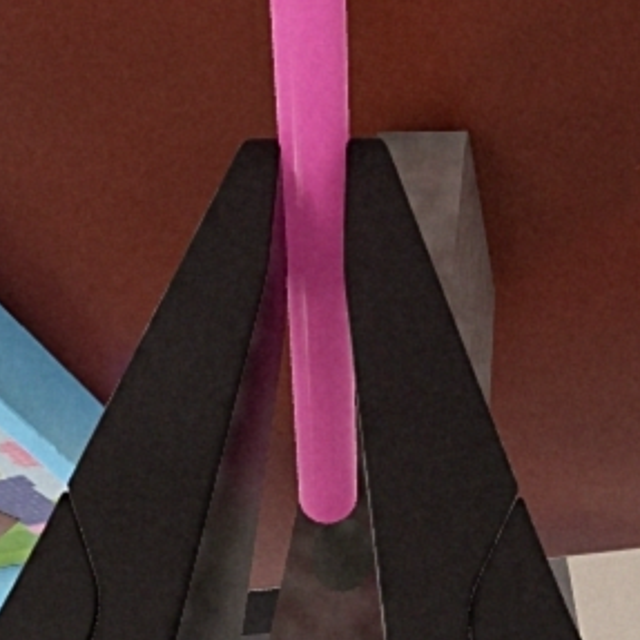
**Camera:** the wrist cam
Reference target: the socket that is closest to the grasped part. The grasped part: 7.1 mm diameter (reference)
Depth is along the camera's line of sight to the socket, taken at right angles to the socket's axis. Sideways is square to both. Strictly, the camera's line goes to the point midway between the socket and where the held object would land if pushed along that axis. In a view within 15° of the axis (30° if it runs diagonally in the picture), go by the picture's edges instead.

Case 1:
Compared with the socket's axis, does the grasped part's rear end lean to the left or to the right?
right

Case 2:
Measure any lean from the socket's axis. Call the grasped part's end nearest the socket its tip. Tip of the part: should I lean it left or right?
Right.

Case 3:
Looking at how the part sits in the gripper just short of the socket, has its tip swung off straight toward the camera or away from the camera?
Its tip has swung 6° toward the camera.

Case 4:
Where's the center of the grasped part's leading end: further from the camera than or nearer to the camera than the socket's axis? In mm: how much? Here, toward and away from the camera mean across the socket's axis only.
further, 2.4 mm

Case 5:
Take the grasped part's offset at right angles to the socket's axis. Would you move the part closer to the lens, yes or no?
Yes

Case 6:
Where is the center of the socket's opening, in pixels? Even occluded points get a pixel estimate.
(343, 554)

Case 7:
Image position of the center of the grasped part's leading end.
(328, 495)

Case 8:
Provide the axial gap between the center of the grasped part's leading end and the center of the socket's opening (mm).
9.5 mm

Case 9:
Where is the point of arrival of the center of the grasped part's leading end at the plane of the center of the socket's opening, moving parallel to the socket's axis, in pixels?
(343, 531)
